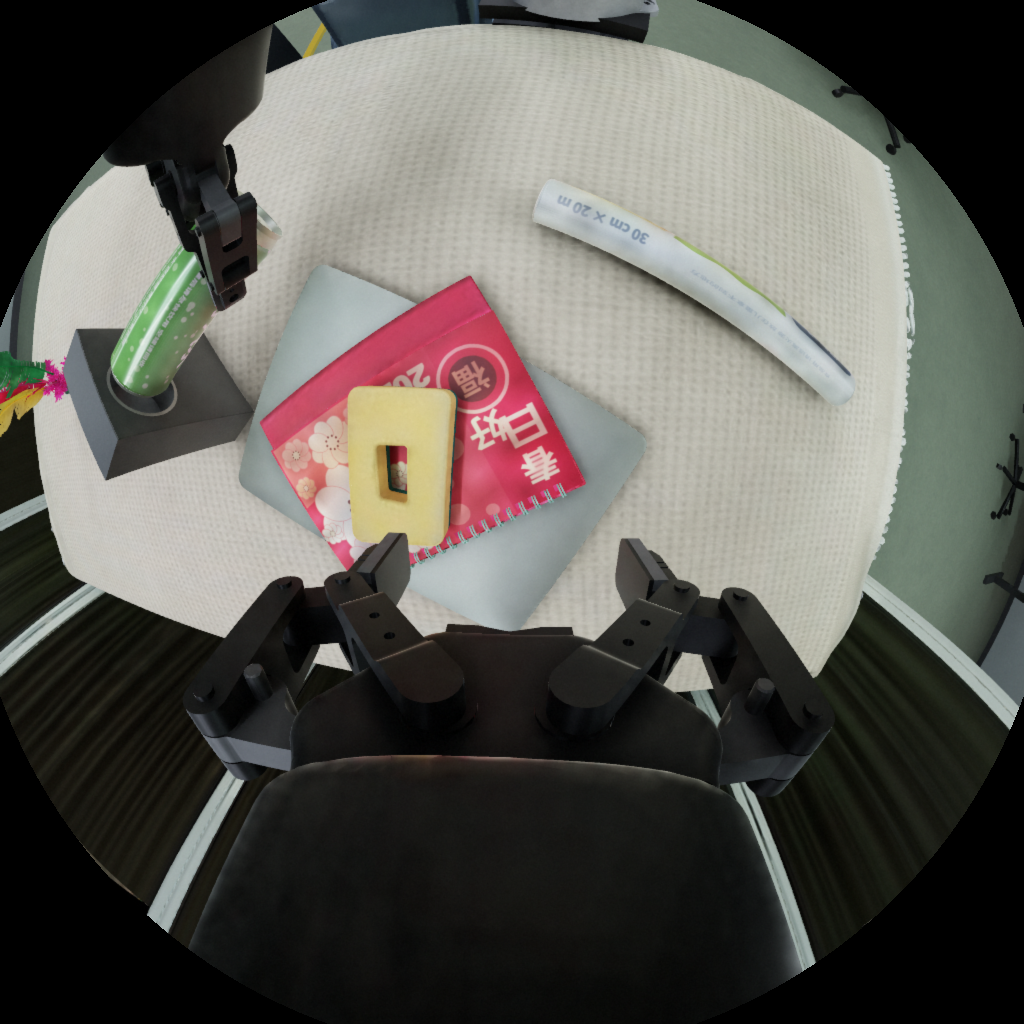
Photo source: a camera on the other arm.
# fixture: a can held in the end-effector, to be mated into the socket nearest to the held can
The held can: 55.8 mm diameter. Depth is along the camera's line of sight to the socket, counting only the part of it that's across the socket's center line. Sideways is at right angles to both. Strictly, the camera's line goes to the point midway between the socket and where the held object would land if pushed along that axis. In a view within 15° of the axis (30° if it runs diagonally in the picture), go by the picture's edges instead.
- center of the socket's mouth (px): (142, 384)
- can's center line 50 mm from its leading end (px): (168, 321)
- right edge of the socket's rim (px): (173, 399)
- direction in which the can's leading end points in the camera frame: [-0.80, 0.58, 0.16]
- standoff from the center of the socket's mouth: 2.3 mm
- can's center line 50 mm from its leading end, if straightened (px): (164, 320)
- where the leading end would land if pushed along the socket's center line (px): (136, 378)

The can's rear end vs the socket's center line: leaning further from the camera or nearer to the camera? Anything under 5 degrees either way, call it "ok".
ok

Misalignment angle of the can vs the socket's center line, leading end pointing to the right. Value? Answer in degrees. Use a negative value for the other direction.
-3

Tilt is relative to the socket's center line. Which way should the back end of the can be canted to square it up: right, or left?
It should be canted left.
